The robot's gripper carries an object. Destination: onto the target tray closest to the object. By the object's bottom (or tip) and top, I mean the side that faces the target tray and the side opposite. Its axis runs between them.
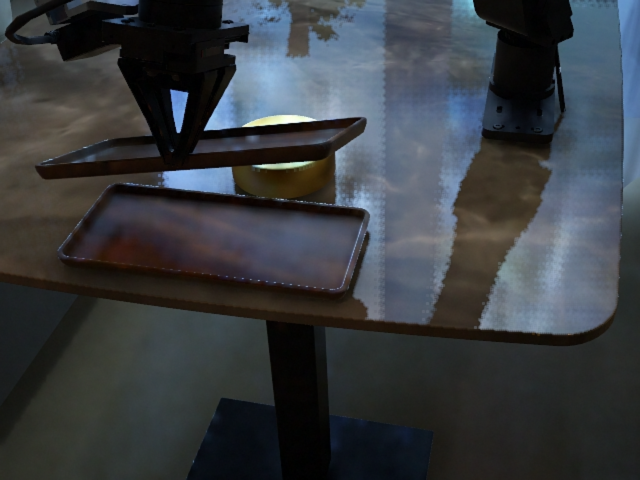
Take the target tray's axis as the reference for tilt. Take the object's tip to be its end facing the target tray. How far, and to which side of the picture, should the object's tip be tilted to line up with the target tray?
1.7° to the left

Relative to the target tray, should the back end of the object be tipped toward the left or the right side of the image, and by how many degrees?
Toward the right side, 1.7 degrees

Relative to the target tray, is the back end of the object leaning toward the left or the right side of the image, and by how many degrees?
Toward the left side, 1.7 degrees

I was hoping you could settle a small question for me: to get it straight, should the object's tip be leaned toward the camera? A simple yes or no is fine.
No

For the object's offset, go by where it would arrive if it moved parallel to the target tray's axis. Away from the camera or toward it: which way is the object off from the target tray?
away

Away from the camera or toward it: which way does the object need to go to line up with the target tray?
toward
